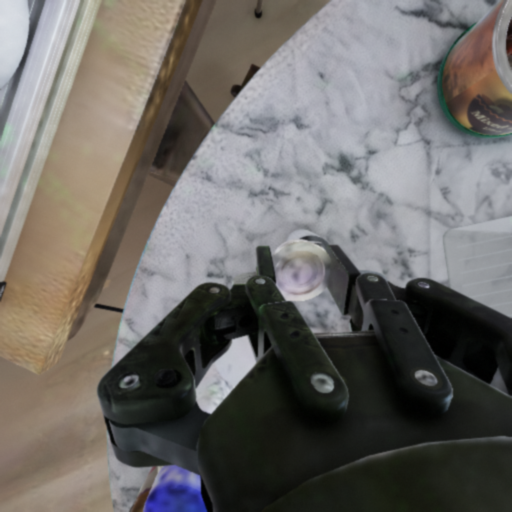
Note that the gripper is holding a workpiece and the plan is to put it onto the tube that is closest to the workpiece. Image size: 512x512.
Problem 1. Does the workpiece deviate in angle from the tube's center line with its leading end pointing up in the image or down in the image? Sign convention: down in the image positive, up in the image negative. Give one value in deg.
-19
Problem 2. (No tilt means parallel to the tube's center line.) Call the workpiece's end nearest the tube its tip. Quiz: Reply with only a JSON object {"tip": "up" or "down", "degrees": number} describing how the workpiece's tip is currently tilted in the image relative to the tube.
{"tip": "up", "degrees": 19}
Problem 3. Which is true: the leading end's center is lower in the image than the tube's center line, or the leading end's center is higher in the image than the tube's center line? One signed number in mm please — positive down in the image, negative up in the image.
-1
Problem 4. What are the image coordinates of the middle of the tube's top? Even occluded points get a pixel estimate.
[313, 261]
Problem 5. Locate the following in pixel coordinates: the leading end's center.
[296, 262]
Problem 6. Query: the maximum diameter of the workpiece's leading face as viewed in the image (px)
51
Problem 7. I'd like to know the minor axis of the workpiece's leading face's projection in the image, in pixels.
44
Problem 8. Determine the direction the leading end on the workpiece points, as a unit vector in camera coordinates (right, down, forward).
[-0.02, -0.45, 0.89]
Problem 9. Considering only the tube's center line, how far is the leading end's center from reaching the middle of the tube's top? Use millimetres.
Can't tell exactly from nearly end-on: roughly 1 to 21 mm. A look from the side would help.
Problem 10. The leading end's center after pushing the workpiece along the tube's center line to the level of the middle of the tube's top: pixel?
[295, 259]
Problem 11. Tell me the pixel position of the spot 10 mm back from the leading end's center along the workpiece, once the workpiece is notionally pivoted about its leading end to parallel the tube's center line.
[297, 265]
